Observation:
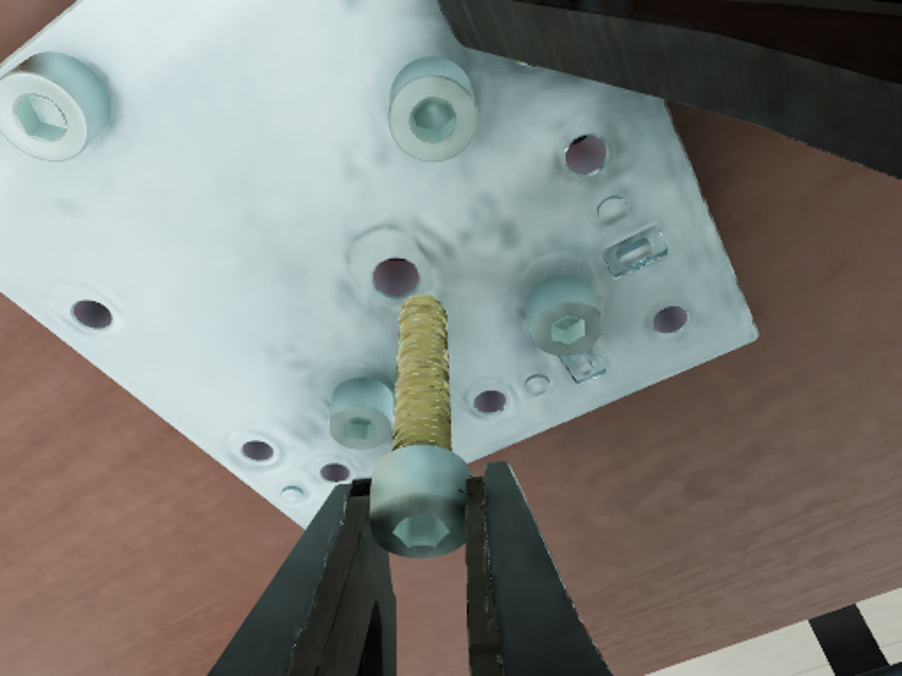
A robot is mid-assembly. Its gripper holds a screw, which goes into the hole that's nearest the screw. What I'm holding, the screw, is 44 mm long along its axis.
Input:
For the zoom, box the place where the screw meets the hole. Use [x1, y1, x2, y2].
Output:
[290, 170, 560, 440]
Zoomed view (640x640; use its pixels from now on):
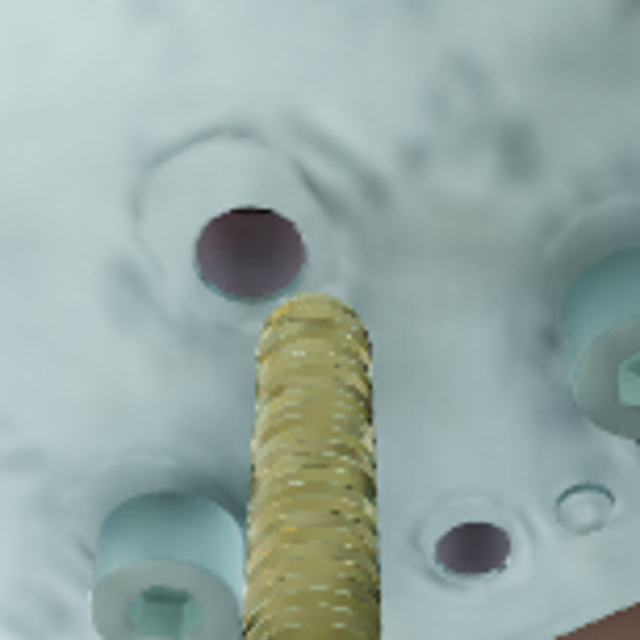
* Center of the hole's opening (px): [250, 255]
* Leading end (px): [316, 325]
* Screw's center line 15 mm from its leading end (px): [315, 467]
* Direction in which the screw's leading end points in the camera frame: [-0.03, -0.63, 0.78]
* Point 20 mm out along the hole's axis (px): [243, 427]

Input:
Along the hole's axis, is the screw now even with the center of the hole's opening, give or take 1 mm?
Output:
No
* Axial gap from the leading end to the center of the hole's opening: 9.5 mm
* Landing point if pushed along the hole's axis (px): [315, 250]
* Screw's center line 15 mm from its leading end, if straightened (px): [319, 467]

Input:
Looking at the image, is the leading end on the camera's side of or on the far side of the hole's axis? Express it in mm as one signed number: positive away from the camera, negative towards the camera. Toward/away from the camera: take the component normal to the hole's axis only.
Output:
-0.5

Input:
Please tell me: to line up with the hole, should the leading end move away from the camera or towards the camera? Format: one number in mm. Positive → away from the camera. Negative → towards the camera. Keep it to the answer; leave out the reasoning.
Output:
0.5
